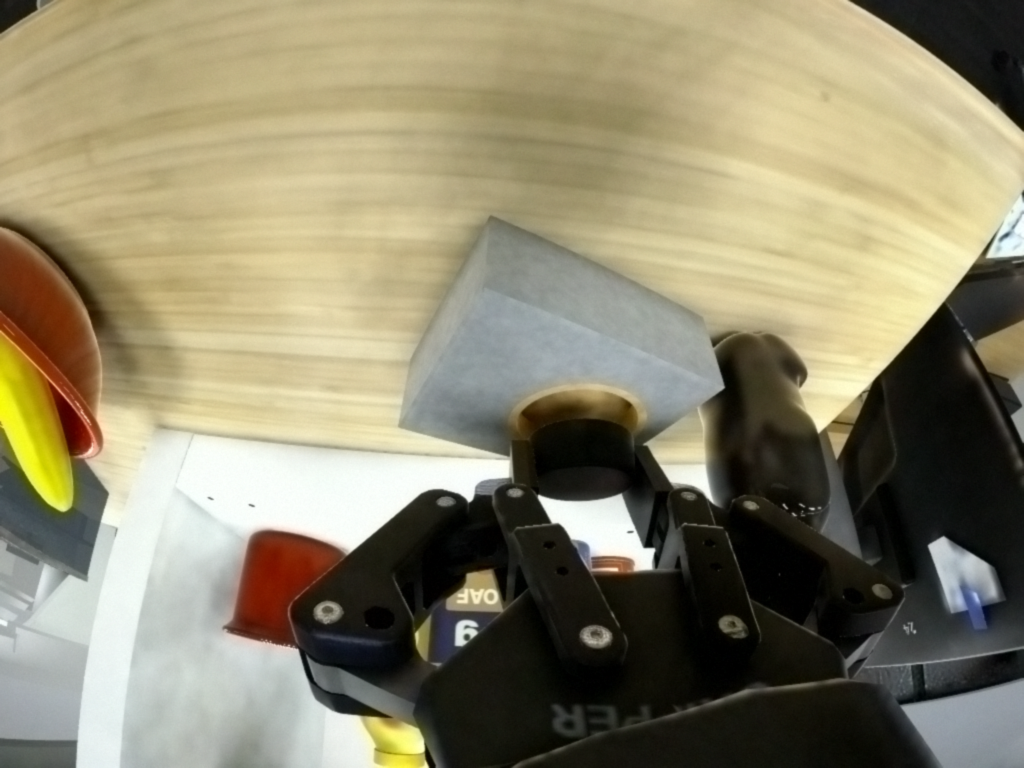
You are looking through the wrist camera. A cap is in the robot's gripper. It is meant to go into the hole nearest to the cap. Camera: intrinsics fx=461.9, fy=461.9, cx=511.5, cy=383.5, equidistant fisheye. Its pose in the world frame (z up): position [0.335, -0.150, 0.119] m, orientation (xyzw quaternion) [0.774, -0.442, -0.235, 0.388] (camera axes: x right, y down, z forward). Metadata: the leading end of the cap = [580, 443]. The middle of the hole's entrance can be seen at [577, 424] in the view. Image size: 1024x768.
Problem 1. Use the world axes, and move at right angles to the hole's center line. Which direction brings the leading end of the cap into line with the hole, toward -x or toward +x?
+x

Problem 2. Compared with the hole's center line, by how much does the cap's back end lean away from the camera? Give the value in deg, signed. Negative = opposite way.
3

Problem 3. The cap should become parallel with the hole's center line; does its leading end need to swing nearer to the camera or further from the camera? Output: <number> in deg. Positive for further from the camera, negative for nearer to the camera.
3

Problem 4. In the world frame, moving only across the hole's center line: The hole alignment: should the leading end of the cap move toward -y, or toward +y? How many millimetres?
+y, 4.4 mm
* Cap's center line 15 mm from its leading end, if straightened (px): [582, 480]
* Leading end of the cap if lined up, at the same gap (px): [578, 434]
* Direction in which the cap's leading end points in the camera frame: [0.03, -0.84, 0.54]

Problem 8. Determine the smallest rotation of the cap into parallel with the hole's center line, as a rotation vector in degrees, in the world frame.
[-1, 3, 0]
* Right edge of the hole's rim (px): [638, 420]
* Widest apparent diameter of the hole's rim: 122 px
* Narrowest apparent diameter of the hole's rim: 63 px

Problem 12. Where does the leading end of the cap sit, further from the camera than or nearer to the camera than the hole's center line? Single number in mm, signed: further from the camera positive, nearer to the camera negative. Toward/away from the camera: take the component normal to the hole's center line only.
6.3

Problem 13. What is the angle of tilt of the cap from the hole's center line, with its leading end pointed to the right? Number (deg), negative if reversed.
1

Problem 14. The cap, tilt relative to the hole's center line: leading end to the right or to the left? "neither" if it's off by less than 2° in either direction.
neither
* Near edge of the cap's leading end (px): [578, 417]
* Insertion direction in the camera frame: [0.02, -0.81, 0.59]
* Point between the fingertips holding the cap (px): [577, 465]
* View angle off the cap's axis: 65°
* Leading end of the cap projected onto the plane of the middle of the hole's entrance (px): [579, 433]
